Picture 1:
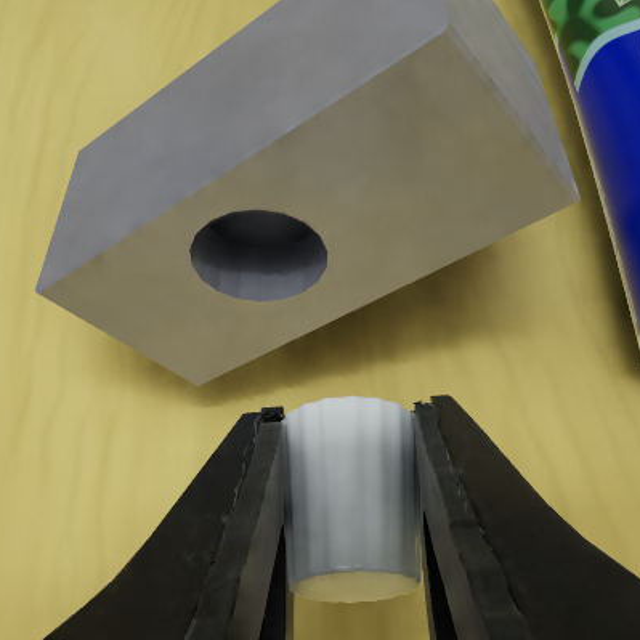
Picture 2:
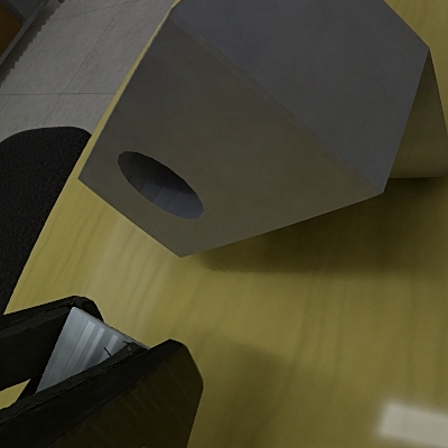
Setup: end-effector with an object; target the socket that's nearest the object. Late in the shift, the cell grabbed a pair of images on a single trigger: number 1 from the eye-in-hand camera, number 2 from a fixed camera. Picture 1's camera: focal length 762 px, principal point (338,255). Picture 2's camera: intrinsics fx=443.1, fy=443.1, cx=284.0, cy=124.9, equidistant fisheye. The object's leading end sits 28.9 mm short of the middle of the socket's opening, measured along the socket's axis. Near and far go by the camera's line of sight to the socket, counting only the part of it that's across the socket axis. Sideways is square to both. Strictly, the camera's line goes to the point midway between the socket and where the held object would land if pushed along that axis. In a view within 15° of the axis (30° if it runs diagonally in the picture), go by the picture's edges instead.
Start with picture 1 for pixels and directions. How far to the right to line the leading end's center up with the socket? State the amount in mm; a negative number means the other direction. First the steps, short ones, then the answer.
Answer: Leading end at (347,424), socket at (259,258)
Gap along the axis ≈ 28.9 mm
Pushed straight in, it lands at (341,253)
Its miss has a component of 82.6 px to the right
Scale that way ≈ 6.64 px/mm
Offset = 82.6 / 6.64 = 12.4 mm
Answer: -12.4
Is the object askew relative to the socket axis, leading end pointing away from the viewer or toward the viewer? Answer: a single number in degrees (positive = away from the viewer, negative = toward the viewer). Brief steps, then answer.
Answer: If it were straight, the object would be seen about 61° from end-on
It's seen about 66° from end-on
Its rear end leans 66 - 61 = 5° away from the viewer, so its leading end points toward the viewer
Answer: -5
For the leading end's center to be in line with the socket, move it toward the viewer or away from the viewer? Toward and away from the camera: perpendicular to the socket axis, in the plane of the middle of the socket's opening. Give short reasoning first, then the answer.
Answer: Picture 1: leading end at (347,424), socket at (259,258)
Picture 2: leading end at (121,332), socket at (159,187)
Let g be the gap along the axis, d the offset away from picture 1's camera, and s the offset to the right in picture 1
s ≈ 12.4 mm
In picture 1 it looks 20.0 mm out along the axis: 0.75 g + 0.66 d - 0.05 s = 20.0
In picture 2 it looks 7.9 mm across the axis (right is positive): 0.69 d + 0.72 s = 7.9
Solving: g = 28.8 mm, d = -1.5 mm
Answer: Away
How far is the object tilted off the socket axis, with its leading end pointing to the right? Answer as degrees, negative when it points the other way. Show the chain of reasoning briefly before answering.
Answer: Leading end at (347,424)
10 mm back along its center line: (351,504)
If it were straight, that would be at (350,501)
The difference has a component of 1.2 px to the right
At about 8.55 px/mm, that's 1.2 / 8.55 = 0.1 mm
Its rear end leans asin(0.1 / 10) = 1° that way, so its leading end points to the left
Answer: -1
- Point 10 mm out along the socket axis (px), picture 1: (255,311)
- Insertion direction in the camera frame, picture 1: [-0.02, -0.74, 0.67]
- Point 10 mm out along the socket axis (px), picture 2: (132,226)
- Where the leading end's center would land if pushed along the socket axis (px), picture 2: (206,196)
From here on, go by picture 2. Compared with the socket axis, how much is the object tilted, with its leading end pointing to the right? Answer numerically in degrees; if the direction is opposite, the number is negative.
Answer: -4
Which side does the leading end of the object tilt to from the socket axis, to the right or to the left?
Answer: Left
